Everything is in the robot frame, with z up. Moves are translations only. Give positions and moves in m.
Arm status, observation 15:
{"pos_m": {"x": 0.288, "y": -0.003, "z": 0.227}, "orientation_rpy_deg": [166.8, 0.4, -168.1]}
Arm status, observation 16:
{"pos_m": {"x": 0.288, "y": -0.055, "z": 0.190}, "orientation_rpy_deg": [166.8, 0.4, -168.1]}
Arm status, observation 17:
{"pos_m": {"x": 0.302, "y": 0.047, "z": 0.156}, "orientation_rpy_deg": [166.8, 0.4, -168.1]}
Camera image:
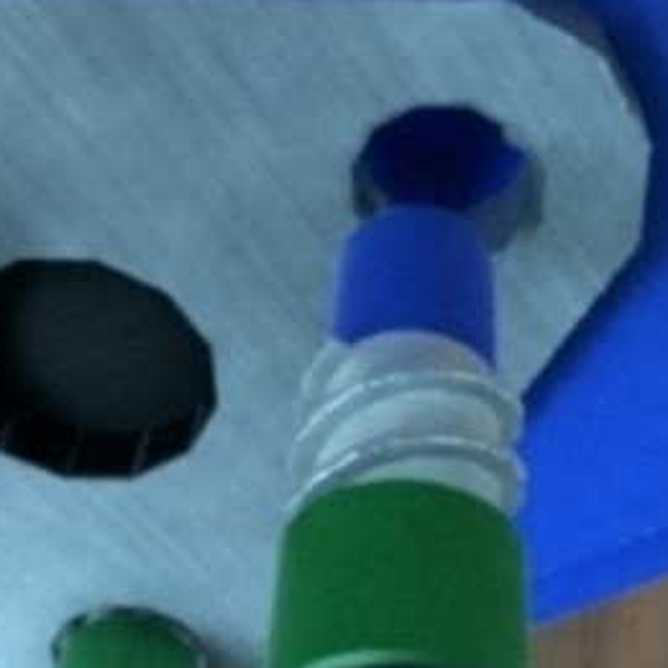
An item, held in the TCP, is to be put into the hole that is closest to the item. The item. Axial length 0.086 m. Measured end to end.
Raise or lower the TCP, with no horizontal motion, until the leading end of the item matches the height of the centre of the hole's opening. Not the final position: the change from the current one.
{"x": 0.000, "y": 0.000, "z": -0.018}

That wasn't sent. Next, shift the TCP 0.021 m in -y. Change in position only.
{"x": 0.000, "y": -0.021, "z": 0.000}
